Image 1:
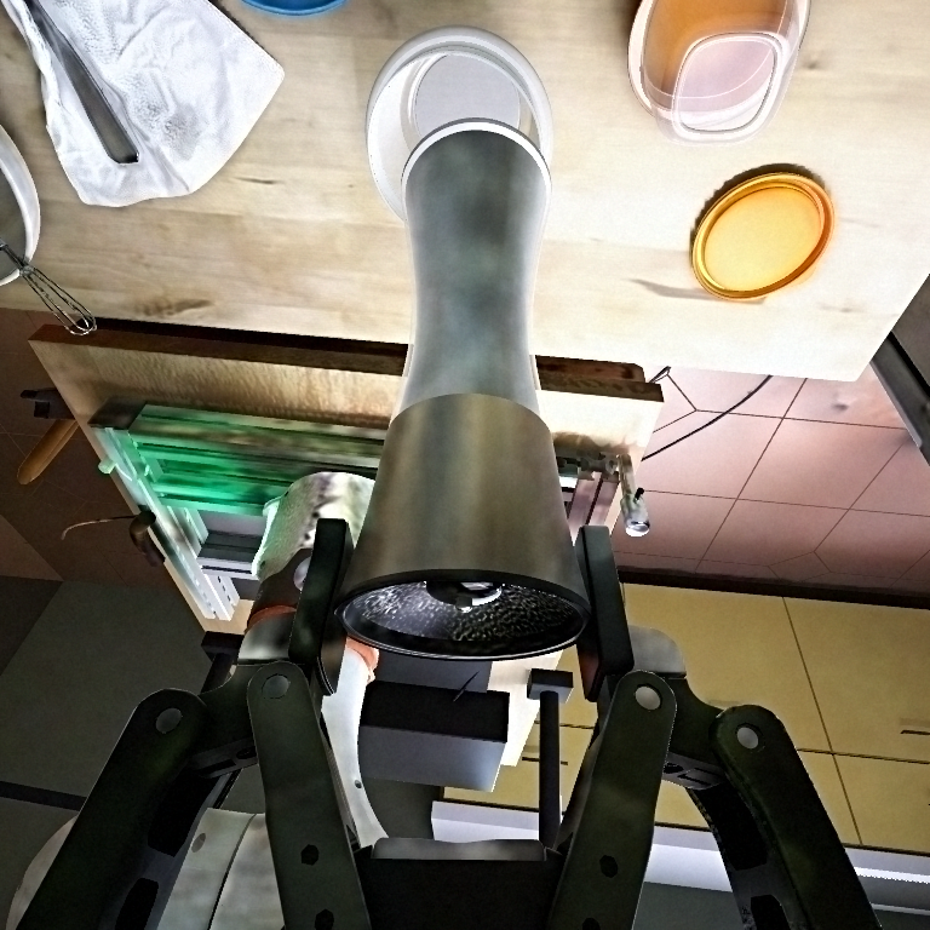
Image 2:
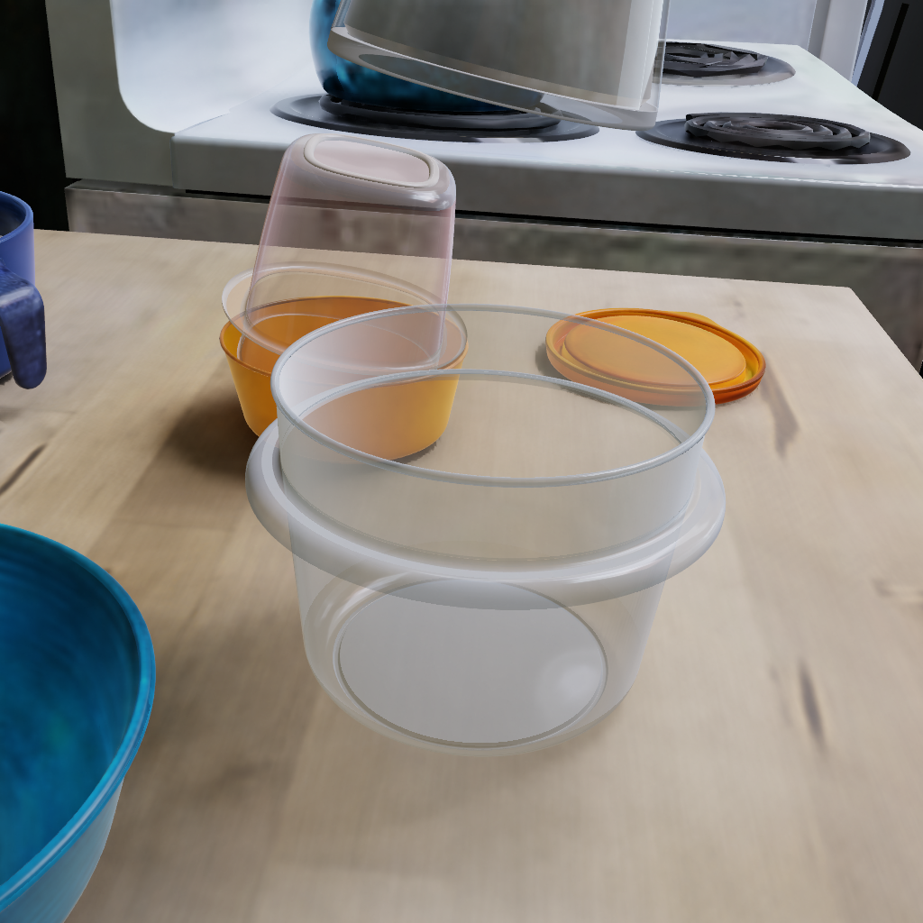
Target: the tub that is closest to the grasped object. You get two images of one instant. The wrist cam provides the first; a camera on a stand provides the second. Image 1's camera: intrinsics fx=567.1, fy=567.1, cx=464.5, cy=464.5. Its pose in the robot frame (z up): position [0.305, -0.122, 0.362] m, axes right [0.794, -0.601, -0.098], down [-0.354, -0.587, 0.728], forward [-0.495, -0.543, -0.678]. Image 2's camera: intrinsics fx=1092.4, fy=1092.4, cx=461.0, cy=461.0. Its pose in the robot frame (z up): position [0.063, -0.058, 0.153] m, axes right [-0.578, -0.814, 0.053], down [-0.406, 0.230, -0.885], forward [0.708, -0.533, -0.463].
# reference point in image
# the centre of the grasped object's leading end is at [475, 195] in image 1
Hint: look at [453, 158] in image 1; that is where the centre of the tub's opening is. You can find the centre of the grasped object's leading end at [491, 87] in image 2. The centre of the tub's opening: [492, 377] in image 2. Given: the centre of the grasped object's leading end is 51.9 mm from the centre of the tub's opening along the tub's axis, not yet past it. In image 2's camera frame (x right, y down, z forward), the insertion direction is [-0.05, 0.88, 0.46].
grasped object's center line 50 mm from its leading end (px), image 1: [473, 274]
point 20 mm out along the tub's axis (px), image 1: [448, 174]
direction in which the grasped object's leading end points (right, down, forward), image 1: [0.03, -0.84, 0.55]
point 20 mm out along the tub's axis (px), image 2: [499, 279]
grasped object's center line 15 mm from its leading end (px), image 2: [511, 2]
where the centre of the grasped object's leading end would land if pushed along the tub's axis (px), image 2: [475, 347]
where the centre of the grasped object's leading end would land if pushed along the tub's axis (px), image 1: [485, 151]

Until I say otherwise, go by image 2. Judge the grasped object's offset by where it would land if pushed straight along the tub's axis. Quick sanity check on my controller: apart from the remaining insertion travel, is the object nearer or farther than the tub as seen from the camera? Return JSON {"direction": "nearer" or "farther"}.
{"direction": "farther"}

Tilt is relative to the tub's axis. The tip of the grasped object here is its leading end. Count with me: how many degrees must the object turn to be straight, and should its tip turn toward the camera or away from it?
4 degrees, away from the camera.

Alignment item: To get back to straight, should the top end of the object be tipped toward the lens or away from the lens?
The top end should be tipped 4° toward the lens.

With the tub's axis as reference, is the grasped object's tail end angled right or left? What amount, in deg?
right, 10 degrees

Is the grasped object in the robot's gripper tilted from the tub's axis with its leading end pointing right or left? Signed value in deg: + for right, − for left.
-10
